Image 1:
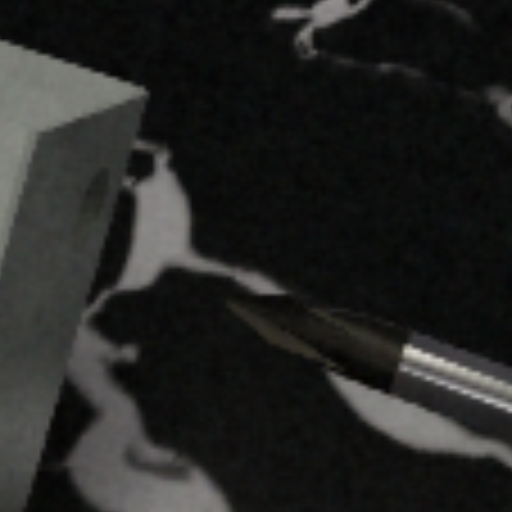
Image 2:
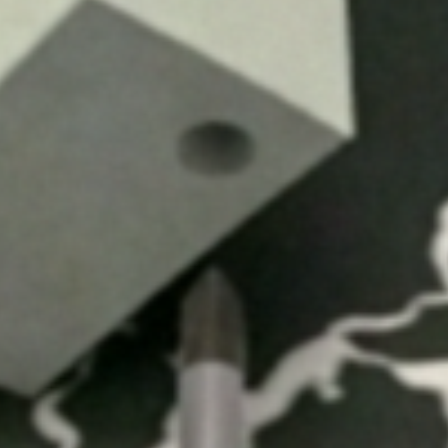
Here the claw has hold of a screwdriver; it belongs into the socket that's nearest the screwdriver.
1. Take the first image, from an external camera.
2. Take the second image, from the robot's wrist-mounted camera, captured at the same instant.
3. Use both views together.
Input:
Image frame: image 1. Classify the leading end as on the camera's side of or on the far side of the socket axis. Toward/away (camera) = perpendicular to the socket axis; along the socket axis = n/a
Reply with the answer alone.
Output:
far side

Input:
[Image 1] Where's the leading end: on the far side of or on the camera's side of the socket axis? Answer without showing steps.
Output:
far side

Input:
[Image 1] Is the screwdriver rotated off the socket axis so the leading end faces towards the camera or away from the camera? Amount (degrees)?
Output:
away, 1°

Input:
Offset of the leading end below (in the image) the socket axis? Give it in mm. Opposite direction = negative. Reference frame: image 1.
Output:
3.2

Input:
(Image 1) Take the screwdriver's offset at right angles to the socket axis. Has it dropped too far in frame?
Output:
Yes
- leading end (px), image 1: (229, 299)
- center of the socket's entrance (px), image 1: (90, 210)
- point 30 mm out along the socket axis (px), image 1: (415, 326)
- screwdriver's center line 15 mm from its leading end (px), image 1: (390, 359)
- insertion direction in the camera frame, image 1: [-0.91, -0.33, 0.24]
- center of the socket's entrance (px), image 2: (215, 149)
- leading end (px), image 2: (213, 270)
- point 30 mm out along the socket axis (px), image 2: (214, 348)
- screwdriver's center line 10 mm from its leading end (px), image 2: (212, 338)
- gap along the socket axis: 13.9 mm
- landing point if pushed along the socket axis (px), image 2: (214, 183)
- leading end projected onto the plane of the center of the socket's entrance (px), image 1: (88, 247)
